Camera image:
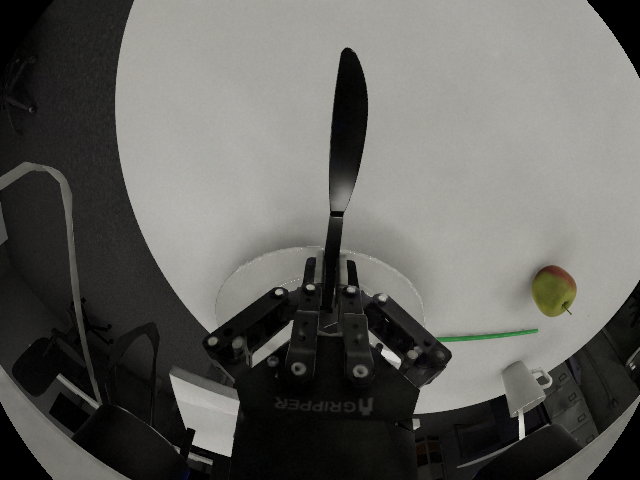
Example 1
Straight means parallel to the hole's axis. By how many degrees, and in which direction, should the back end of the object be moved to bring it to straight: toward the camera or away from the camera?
14°, away from the camera
